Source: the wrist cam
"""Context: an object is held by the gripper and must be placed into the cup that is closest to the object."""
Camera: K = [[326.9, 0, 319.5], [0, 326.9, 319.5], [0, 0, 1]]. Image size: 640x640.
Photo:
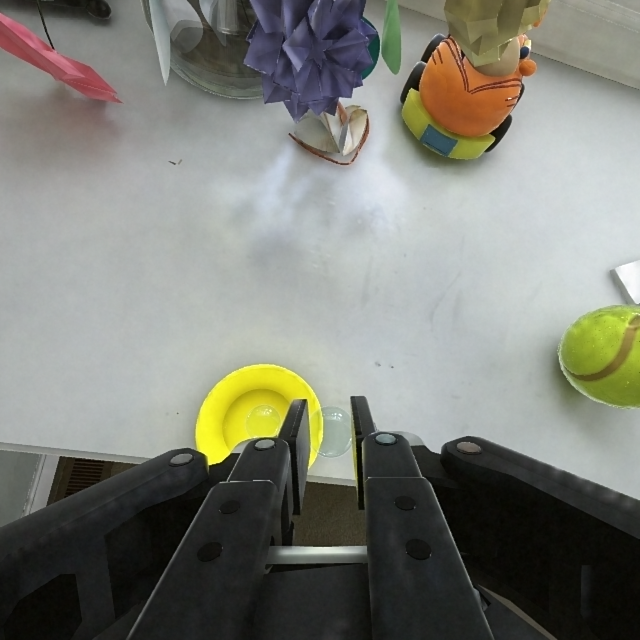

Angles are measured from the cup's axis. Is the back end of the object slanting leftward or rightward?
It slants leftward.
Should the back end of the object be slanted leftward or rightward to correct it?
It should be slanted rightward.
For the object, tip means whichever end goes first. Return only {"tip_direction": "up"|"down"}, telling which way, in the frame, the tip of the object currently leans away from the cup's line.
{"tip_direction": "up"}
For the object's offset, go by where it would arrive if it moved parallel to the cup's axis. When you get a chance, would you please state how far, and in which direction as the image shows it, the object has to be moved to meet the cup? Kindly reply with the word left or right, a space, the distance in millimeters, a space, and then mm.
left 25.6 mm
